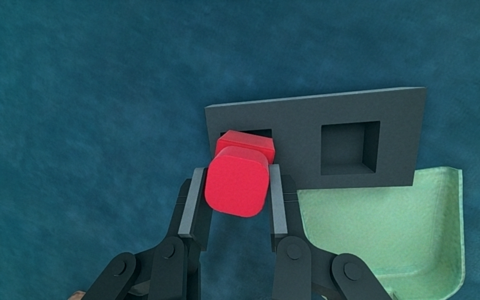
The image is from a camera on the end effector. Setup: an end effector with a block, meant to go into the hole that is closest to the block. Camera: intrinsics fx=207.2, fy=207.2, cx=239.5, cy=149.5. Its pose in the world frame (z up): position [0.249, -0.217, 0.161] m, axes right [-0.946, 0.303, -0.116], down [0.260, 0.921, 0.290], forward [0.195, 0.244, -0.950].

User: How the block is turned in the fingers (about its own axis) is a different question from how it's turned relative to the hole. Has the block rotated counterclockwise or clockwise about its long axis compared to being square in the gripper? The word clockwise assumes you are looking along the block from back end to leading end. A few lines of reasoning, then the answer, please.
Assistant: Across its leading end, its midline runs from (225, 150) to (267, 159)
Square in the fingers, that would run from (225, 156) to (268, 153)
So it's rolled about 15° clockwise
Answer: Clockwise
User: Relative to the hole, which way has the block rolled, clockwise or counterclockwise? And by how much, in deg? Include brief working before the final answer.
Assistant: Across its leading end, its midline runs from (225, 150) to (267, 159)
Matched to the hole, that would run from (225, 156) to (268, 153)
So it's rolled about 15° clockwise
Answer: 15° clockwise
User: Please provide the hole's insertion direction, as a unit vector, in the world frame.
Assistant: [0.00, 0.00, -1.00]
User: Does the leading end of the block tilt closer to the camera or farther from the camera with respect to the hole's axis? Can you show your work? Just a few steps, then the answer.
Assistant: Leading end at (246, 155)
50 mm back along its center line: (238, 181)
If it were straight, that would be at (237, 187)
The difference has a component of 5.8 px closer to the camera
At about 1.84 px/mm, that's 5.8 / 1.84 = 3.2 mm
Its back end leans asin(3.2 / 50) = 4° that way, so its leading end points farther from the camera
Answer: Farther
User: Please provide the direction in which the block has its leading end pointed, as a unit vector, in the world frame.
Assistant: [0.02, 0.06, -1.00]
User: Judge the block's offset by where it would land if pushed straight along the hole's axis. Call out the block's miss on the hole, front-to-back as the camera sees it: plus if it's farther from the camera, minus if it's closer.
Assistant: -1.3 mm
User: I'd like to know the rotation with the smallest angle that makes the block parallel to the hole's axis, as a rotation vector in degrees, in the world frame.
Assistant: [-3, 1, 0]
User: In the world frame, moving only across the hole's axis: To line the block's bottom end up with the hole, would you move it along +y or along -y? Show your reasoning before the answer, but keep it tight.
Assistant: Move right ≈ 0.9 mm, along [-0.85, 0.52, 0.00]
Move farther from the camera ≈ 1.3 mm, along [0.52, 0.85, 0.00]
y: 0.9 × 0.52 + 1.3 × 0.85 = 1.6 mm
Answer: +y
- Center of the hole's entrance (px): (247, 155)
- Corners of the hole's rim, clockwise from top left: (219, 132), (271, 128), (274, 177), (225, 179)
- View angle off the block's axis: 15°
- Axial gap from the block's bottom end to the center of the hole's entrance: 4.0 mm
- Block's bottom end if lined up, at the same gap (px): (247, 157)
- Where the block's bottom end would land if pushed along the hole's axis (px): (246, 153)
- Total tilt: 4°
